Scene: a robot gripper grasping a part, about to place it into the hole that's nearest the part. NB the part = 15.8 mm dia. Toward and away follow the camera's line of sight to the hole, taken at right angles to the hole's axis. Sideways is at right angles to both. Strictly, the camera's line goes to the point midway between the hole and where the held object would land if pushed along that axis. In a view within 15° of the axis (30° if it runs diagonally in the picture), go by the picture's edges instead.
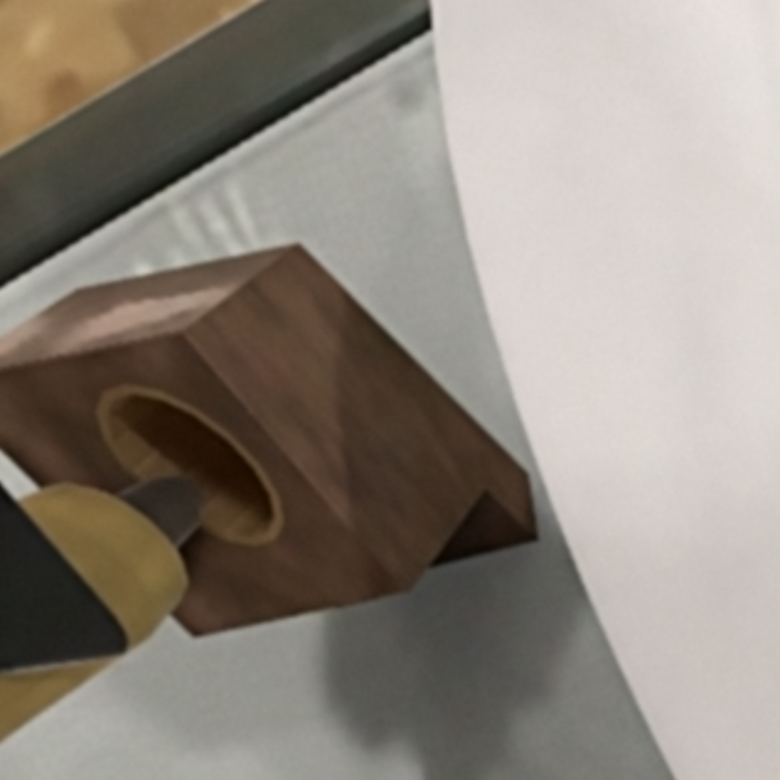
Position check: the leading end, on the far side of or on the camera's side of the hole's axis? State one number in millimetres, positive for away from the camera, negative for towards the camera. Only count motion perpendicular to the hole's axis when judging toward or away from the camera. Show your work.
Leading end at [190, 489], hole at [193, 468]
Gap along the axis ≈ 1.2 mm
Pushed straight in, it lands at [193, 486]
Its miss has a component of 14.2 px away from the camera
Scale that way ≈ 5.11 px/mm
Offset = 14.2 / 5.11 = 2.8 mm
Answer: 2.8
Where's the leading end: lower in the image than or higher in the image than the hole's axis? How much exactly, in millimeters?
Lower, 1.1 mm
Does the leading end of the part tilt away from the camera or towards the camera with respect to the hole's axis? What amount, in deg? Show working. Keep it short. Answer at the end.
Leading end at [190, 489]
20 mm back along its center line: [119, 542]
If it were straight, that would be at [137, 539]
The difference has a component of 13.9 px away from the camera
At about 5.27 px/mm, that's 13.9 / 5.27 = 2.6 mm
Its back end leans asin(2.6 / 20) = 7° that way, so its leading end points towards the camera
Answer: Towards, 7 deg
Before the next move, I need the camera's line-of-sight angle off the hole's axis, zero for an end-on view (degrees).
34 deg
